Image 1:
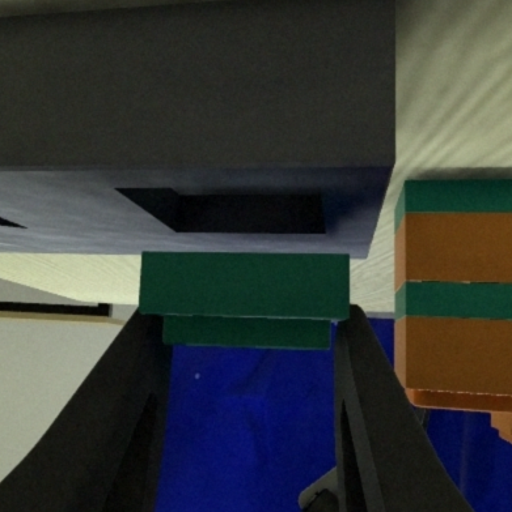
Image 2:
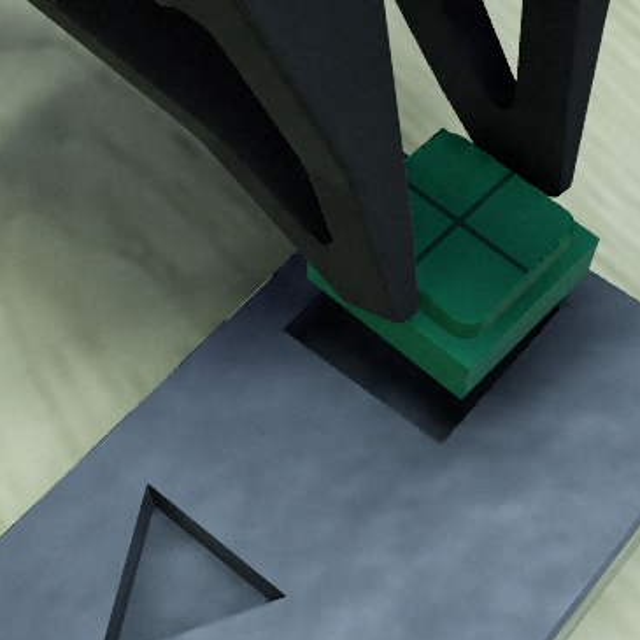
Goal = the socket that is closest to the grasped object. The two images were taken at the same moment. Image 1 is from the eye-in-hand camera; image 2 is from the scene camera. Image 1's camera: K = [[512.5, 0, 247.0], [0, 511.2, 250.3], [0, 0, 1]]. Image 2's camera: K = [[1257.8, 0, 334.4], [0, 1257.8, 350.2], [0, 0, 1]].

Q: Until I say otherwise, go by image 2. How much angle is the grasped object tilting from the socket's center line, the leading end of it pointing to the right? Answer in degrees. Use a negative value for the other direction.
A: -2
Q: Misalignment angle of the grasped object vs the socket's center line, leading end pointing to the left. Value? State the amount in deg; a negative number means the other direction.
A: 2
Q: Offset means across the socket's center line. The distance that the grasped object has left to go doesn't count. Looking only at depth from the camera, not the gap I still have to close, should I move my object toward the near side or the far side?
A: Toward the near side.
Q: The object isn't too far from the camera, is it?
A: Yes, it is.
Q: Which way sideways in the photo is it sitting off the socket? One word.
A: right
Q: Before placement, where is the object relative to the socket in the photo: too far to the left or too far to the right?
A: It's too far to the right.
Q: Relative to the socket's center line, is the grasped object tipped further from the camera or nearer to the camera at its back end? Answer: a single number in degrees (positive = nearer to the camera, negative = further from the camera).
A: 0
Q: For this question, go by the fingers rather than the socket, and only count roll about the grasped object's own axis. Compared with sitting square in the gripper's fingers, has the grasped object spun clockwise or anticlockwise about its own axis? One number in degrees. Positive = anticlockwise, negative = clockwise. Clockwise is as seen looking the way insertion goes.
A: 4
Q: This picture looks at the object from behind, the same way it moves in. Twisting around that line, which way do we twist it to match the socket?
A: Counterclockwise.
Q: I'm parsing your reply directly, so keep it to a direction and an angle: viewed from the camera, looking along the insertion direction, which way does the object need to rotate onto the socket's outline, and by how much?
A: counterclockwise 3°
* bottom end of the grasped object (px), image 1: (254, 265)
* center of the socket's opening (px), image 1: (233, 214)
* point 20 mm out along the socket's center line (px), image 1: (227, 324)
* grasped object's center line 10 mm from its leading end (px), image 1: (253, 321)
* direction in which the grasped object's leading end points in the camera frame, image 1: [0.03, -0.99, 0.15]
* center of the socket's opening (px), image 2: (422, 318)
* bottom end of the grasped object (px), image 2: (448, 275)
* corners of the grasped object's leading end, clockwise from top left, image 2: (306, 277), (436, 163), (588, 272), (461, 400)
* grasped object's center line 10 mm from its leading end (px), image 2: (455, 238)
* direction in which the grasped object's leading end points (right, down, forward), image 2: [-0.03, 0.50, 0.86]
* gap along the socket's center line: 0.92 cm
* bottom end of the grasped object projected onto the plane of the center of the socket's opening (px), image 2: (443, 306)
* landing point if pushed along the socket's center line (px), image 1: (257, 216)
